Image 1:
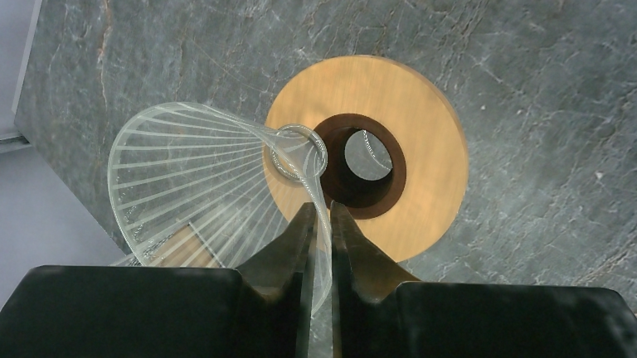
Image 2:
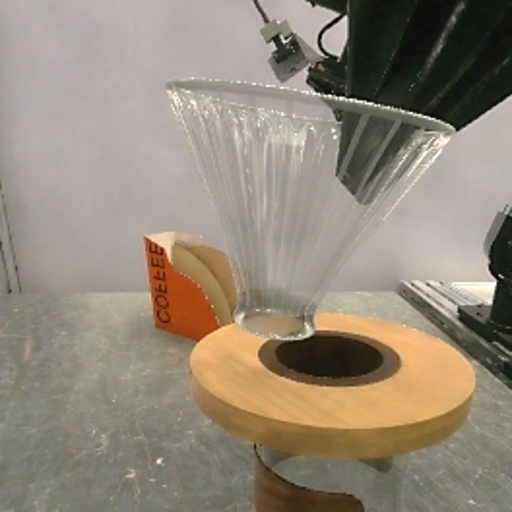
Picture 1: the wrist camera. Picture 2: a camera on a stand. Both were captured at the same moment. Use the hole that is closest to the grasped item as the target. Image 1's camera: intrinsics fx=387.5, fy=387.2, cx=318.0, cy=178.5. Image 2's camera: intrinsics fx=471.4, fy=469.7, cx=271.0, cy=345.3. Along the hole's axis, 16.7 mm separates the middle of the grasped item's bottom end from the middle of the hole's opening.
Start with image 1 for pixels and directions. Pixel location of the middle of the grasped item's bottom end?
(299, 153)
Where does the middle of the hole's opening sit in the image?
(351, 168)
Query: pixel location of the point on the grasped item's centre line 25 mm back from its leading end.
(277, 172)
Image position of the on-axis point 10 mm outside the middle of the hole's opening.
(344, 174)
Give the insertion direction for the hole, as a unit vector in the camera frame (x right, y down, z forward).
[0.45, -0.31, 0.84]
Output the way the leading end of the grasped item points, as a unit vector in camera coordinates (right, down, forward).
[0.37, -0.42, 0.83]
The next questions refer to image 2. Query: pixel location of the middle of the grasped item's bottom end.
(274, 324)
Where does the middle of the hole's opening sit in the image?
(328, 354)
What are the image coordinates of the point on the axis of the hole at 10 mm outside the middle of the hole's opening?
(329, 332)
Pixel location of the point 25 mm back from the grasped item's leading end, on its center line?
(284, 264)
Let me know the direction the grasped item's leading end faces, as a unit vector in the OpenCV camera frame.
[-0.15, 0.91, 0.39]
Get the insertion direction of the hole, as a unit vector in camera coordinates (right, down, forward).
[-0.02, 0.93, 0.37]
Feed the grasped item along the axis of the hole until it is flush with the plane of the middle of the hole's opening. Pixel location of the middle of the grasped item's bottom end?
(273, 362)
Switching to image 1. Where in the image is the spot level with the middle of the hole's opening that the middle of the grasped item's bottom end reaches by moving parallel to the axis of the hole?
(313, 145)
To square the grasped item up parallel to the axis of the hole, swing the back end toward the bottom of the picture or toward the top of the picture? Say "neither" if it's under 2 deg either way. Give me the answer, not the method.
up
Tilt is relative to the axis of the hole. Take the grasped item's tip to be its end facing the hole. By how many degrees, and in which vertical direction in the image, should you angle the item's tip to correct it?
6.2° down
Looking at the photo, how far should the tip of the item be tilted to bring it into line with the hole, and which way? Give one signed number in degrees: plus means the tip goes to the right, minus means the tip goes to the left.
4.7°
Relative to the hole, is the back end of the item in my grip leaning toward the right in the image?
Yes
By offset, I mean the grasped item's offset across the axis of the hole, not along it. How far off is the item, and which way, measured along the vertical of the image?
10 mm toward the top
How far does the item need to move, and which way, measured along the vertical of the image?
10 mm toward the bottom
